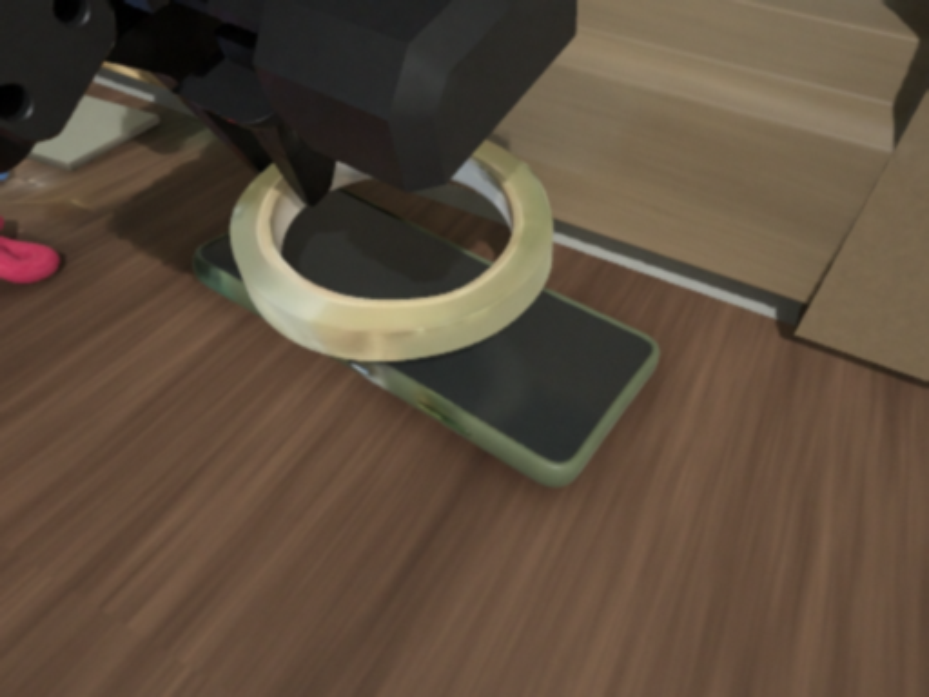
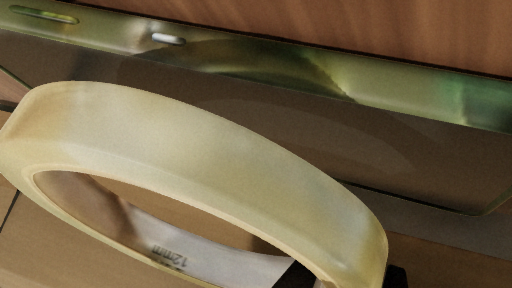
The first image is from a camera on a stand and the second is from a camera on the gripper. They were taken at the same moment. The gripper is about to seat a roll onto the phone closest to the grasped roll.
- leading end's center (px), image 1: (400, 245)
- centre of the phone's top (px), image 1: (420, 295)
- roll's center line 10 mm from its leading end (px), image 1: (396, 223)
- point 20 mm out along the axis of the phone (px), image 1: (422, 249)
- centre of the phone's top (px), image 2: (220, 122)
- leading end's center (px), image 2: (197, 195)
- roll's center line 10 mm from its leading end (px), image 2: (183, 229)
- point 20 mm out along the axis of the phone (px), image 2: (198, 186)
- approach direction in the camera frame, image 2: [0.30, -0.92, 0.26]
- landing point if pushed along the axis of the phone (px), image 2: (225, 115)
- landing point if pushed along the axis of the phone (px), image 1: (398, 301)
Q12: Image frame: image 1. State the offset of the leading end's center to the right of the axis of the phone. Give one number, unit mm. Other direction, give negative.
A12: -7.7
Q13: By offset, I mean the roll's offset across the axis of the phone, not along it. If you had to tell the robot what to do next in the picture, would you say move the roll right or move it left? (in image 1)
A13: I'd say move it right.
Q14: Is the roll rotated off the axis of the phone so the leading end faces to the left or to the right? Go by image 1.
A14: right
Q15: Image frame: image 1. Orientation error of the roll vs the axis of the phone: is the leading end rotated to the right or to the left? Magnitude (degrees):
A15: 7 degrees right
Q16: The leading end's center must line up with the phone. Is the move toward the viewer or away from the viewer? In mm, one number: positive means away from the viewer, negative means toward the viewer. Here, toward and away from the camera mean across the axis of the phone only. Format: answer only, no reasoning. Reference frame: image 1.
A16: 4.0
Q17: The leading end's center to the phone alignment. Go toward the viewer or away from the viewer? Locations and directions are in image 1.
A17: away
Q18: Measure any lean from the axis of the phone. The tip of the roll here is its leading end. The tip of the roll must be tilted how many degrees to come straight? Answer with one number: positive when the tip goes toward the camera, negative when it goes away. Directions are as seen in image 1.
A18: +9°
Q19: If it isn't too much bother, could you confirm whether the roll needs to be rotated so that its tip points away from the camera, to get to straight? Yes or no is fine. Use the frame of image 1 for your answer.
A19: No
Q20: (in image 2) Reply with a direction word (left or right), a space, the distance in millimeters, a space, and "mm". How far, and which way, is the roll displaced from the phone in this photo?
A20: right 0.7 mm
